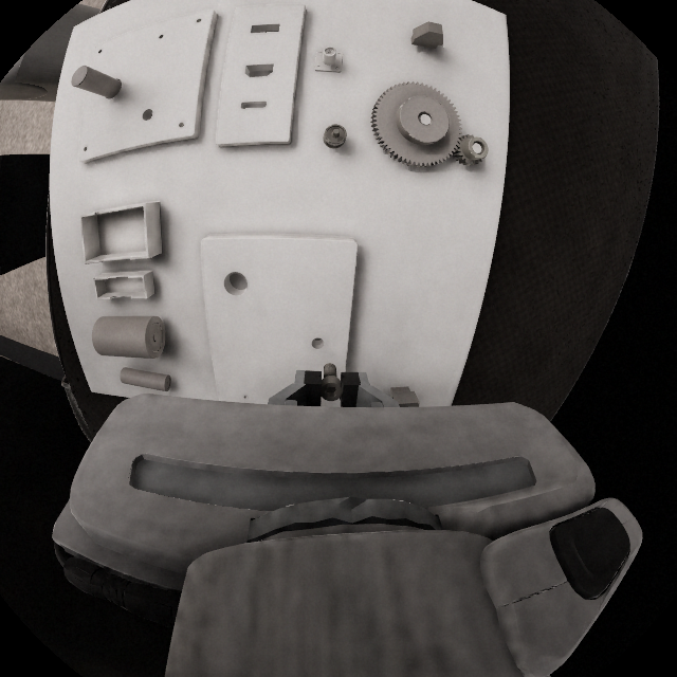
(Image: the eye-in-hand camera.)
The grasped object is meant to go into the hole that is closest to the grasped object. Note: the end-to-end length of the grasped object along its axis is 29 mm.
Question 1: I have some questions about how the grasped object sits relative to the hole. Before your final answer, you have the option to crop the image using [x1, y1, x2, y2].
[260, 310, 370, 420]
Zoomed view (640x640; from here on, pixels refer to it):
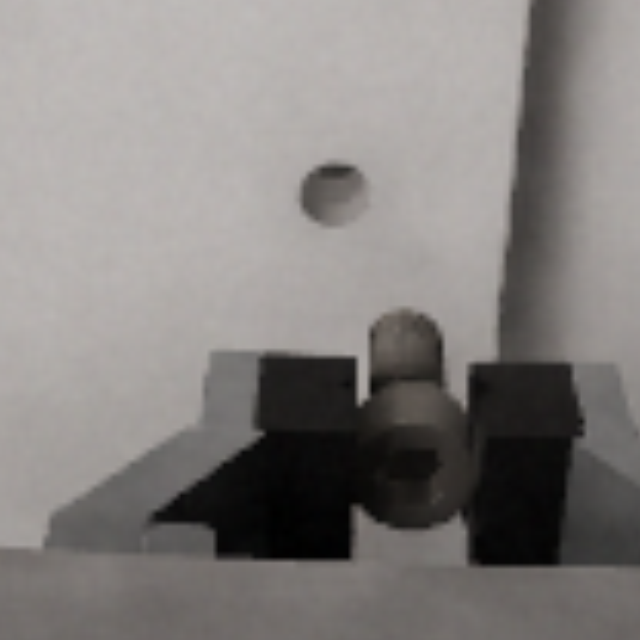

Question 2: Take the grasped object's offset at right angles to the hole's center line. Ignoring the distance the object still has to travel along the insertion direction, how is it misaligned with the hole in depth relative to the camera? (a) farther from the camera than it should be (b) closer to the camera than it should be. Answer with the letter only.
a

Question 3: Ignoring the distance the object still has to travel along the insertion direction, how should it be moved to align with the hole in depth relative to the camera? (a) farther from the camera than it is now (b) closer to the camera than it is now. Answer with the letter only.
b
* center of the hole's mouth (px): (335, 196)
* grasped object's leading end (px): (405, 339)
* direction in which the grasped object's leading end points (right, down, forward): [-0.05, -0.38, 0.92]
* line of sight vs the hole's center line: 28°
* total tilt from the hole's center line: 5°
